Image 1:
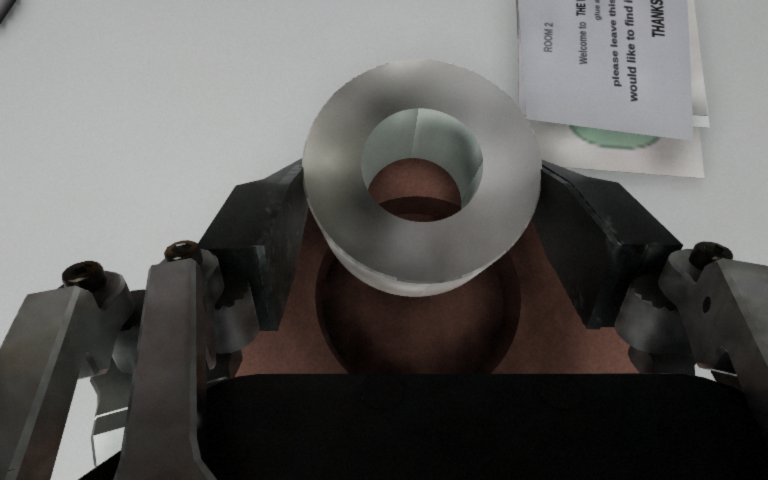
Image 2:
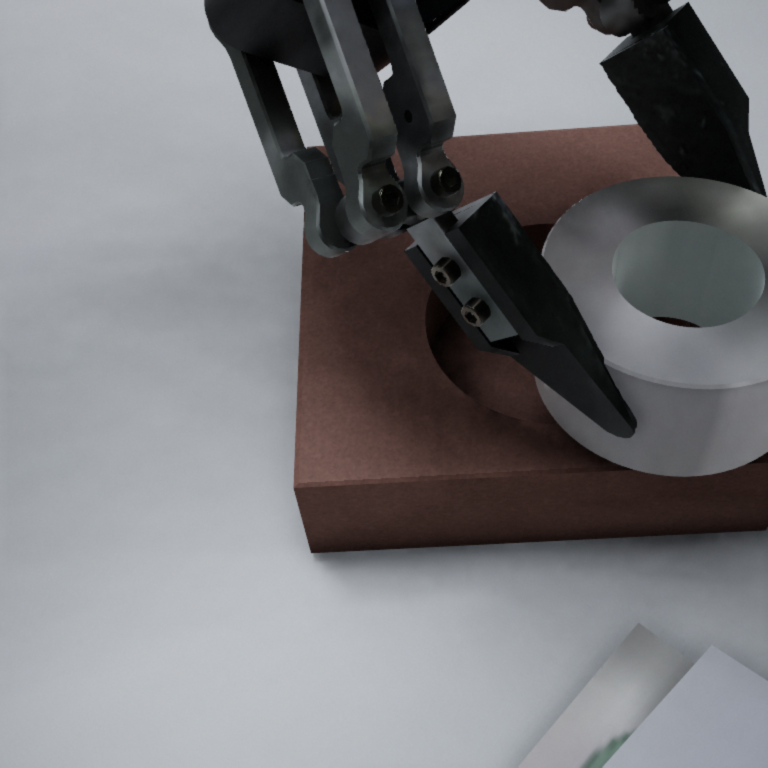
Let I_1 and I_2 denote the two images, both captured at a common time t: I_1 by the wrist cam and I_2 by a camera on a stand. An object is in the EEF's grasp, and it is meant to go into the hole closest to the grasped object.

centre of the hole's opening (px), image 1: (418,293)
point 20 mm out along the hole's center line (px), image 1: (425,284)
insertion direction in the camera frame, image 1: [-0.02, 0.24, 0.97]
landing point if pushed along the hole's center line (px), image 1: (413,203)
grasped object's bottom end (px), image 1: (413,202)
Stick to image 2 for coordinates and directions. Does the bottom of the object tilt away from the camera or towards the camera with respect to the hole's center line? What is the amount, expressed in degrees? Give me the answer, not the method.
towards, 1 deg
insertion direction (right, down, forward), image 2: [0.07, 0.60, 0.80]
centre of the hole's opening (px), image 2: (556,316)
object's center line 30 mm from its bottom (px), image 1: (421,167)
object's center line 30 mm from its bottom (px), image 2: (685,279)
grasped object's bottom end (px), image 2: (666,366)
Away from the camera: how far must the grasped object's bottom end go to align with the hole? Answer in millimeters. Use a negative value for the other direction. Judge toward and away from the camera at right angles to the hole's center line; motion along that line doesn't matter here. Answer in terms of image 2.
+12
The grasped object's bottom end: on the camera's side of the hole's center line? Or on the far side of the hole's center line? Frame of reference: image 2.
camera's side
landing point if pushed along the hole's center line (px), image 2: (665,369)
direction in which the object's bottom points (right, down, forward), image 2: [0.07, 0.61, 0.79]
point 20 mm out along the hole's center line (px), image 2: (560,261)
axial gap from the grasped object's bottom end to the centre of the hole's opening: 1 mm
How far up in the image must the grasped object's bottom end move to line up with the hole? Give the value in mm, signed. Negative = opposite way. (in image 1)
-30
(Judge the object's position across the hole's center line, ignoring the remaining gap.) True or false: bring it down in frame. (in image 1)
True
